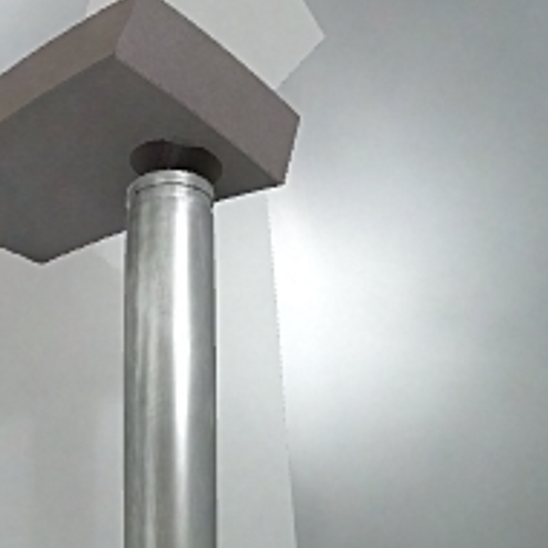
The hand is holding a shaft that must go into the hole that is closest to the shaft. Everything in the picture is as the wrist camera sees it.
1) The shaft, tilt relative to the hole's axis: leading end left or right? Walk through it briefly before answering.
Leading end at (170, 190)
50 mm back along its center line: (170, 369)
If it were straight, that would be at (123, 366)
The difference has a component of 46.2 px right
At about 4.76 px/mm, that's 46.2 / 4.76 = 9.7 mm
Its rear end leans asin(9.7 / 50) = 11° that way, so its leading end points left
Answer: left
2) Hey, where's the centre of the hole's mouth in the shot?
(175, 165)
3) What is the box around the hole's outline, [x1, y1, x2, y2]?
[129, 139, 222, 189]
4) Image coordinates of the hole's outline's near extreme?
(183, 141)
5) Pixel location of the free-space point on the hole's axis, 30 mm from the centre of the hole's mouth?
(148, 259)
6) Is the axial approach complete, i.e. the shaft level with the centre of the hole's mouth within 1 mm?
no
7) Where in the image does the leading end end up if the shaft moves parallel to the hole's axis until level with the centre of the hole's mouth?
(178, 162)
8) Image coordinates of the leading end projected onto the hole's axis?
(167, 193)
